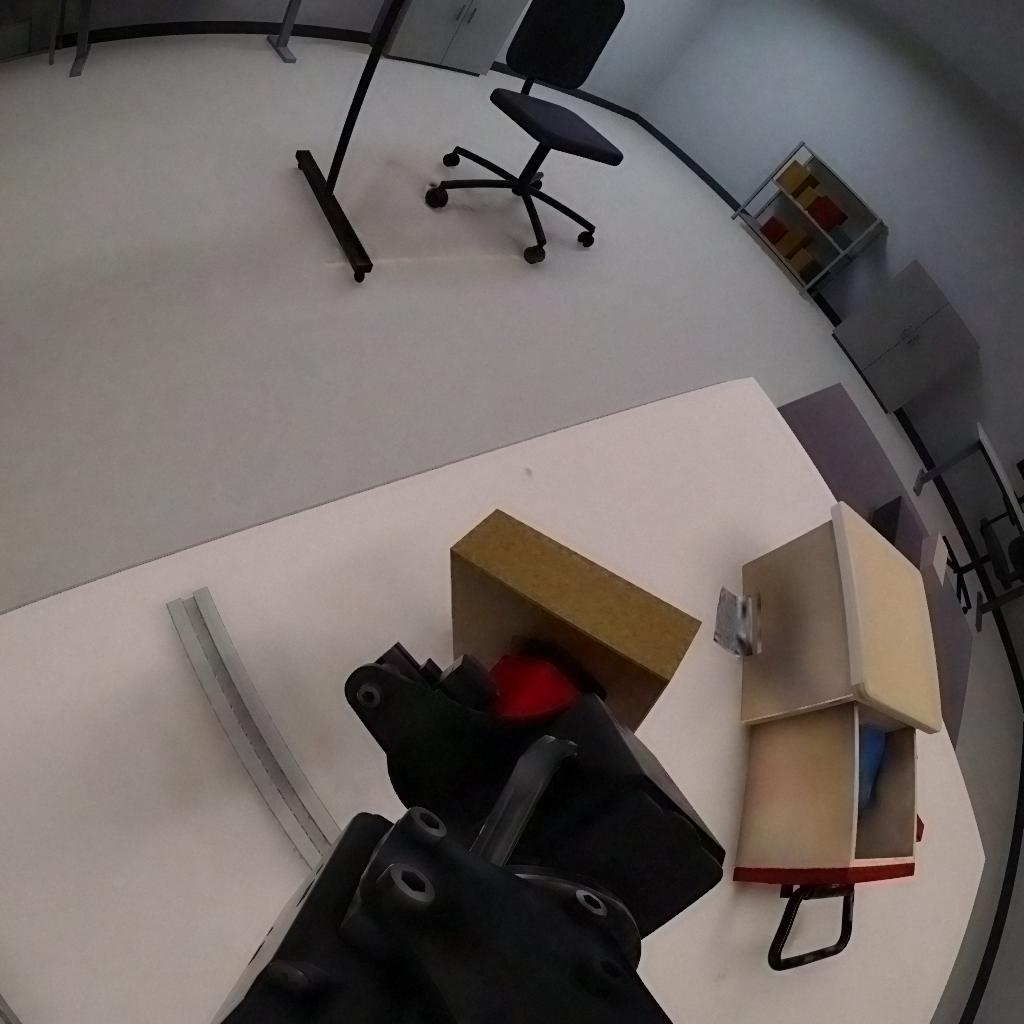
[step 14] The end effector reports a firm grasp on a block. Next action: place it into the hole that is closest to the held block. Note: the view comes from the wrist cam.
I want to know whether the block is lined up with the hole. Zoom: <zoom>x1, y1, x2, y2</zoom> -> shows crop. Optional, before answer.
<zoom>450, 550, 620, 720</zoom>
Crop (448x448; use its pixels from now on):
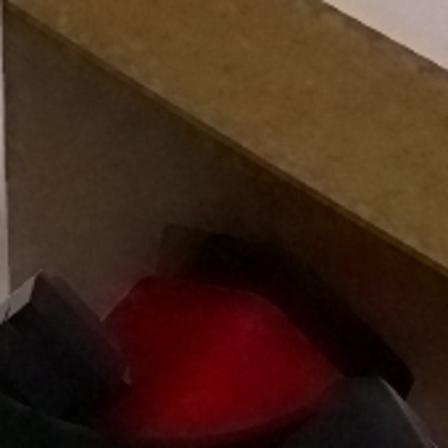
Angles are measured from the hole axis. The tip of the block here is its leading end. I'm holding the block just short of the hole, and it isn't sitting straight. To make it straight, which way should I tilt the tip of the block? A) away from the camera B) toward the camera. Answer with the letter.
B
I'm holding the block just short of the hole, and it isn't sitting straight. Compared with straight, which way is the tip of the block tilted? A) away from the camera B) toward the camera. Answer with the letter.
A
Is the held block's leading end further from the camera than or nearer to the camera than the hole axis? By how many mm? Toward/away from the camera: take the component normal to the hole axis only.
further, 3.1 mm
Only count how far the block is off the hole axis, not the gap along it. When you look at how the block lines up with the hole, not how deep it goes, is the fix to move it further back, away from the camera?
No
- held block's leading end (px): [246, 377]
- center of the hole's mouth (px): [274, 341]
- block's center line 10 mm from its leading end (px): [208, 426]
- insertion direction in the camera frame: [0.59, -0.52, 0.62]
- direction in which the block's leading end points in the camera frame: [0.56, -0.47, 0.68]
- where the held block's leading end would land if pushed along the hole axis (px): [268, 350]
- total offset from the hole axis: 3.1 mm
